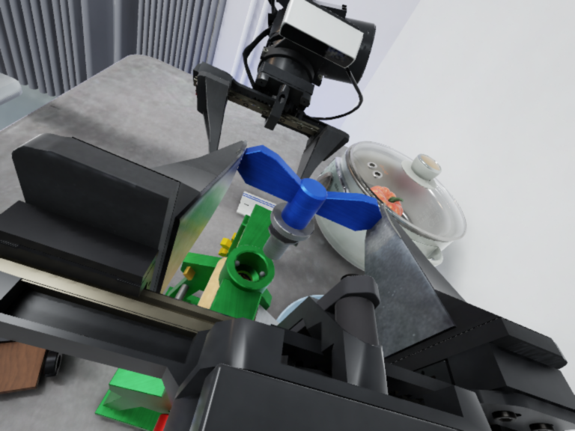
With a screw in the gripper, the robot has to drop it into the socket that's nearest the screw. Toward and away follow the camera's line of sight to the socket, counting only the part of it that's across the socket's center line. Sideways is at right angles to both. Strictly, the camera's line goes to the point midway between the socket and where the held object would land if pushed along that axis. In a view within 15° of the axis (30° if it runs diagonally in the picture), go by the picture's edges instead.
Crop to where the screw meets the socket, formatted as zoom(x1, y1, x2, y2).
zoom(210, 210, 320, 320)
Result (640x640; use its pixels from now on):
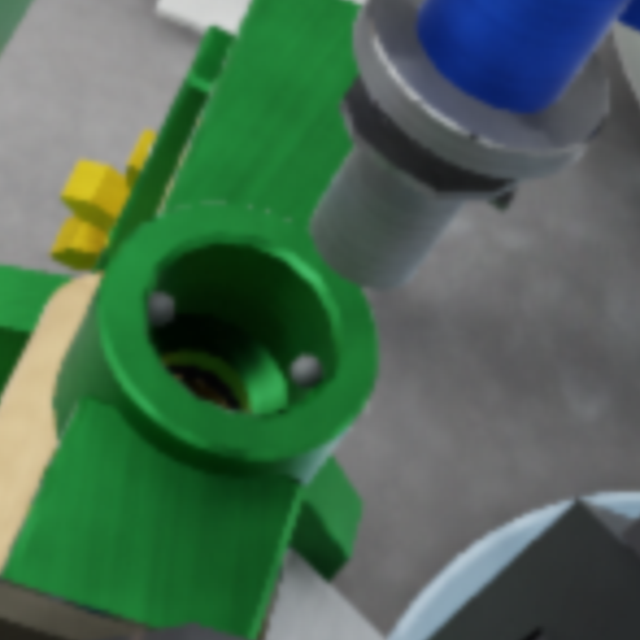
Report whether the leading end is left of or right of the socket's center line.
Right
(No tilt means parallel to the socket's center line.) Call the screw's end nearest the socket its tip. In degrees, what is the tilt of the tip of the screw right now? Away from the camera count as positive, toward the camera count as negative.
-4°
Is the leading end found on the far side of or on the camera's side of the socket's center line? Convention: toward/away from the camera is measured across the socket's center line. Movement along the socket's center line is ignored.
Far side
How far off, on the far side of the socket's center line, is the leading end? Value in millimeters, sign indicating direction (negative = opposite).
7.1
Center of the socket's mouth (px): (244, 320)
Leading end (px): (360, 249)
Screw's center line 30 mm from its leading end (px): (490, 51)
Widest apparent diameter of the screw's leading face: 119 px
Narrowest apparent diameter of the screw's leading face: 86 px
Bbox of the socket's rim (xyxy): [147, 237, 337, 410]
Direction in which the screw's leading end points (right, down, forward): [-0.42, 0.67, 0.61]
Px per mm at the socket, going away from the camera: 8.1
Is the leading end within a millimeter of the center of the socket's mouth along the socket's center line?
No
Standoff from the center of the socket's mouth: 10.8 mm
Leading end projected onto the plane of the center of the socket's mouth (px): (322, 305)
